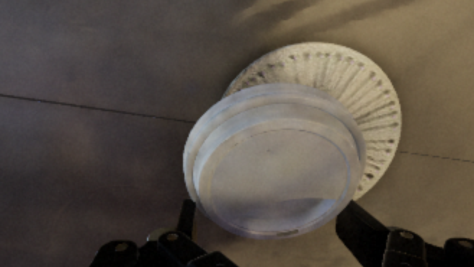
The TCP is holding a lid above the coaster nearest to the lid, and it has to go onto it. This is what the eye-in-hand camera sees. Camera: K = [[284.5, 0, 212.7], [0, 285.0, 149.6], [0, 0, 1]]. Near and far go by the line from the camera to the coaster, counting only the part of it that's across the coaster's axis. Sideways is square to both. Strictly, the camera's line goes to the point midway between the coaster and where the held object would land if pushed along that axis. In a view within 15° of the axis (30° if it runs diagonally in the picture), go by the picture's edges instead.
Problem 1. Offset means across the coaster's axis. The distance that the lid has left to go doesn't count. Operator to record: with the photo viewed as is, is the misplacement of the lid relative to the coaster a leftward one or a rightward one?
Leftward

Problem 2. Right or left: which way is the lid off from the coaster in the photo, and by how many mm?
Left, 21.7 mm

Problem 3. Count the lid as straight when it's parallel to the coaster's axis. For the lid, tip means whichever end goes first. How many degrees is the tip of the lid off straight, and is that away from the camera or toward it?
12°, toward the camera

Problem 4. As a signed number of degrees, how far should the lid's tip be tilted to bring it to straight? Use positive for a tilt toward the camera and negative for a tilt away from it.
-12°

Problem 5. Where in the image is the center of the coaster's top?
(304, 142)

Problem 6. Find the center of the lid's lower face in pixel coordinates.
(270, 165)

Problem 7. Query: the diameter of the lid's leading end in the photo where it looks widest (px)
180 px

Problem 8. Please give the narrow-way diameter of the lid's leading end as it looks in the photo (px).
138 px

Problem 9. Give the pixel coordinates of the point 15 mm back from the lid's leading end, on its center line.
(275, 185)

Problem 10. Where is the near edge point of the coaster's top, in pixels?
(261, 57)

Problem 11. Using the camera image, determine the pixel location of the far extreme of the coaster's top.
(339, 211)

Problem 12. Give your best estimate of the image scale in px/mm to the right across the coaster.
1.9

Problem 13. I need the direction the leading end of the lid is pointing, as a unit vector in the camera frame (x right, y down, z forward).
[0.00, -0.58, 0.82]

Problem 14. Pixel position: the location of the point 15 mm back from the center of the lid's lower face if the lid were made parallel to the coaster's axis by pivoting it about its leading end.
(275, 179)

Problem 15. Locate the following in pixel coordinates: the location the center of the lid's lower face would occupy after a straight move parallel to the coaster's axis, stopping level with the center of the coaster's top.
(266, 153)
